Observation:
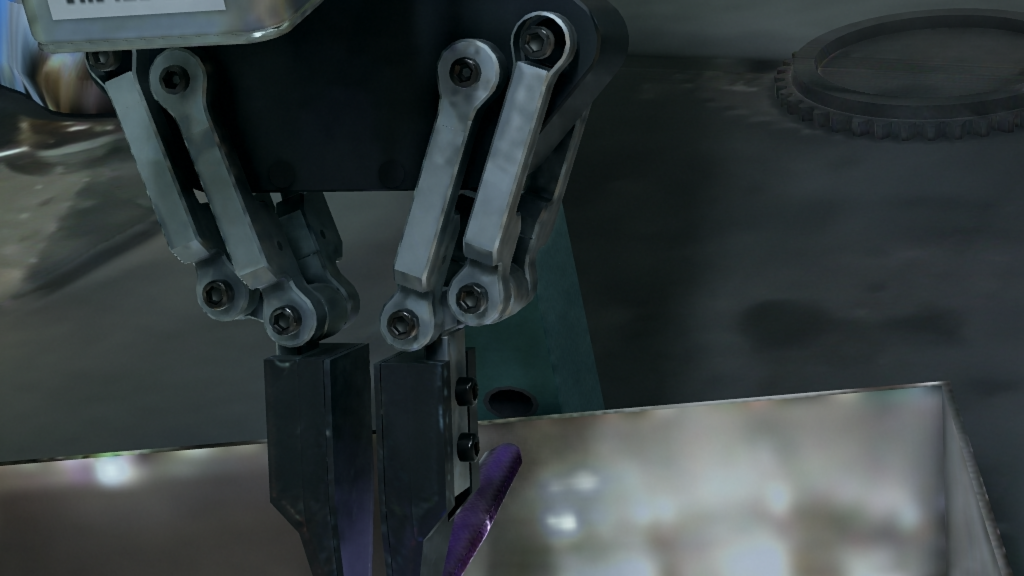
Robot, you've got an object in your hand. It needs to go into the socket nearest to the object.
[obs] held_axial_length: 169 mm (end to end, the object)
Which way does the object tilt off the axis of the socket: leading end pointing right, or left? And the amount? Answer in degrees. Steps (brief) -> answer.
Leading end at (510, 447)
30 mm back along its center line: (470, 516)
If it were straight, that would be at (483, 520)
The difference has a component of 13.4 px left
At about 4.89 px/mm, that's 13.4 / 4.89 = 2.7 mm
Its rear end leans asin(2.7 / 30) = 5° that way, so its leading end points right
Answer: right, 5 degrees
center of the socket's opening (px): (510, 403)
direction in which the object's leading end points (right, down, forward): [0.27, -0.40, 0.87]
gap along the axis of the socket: 18.9 mm
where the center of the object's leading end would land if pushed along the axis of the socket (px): (525, 405)
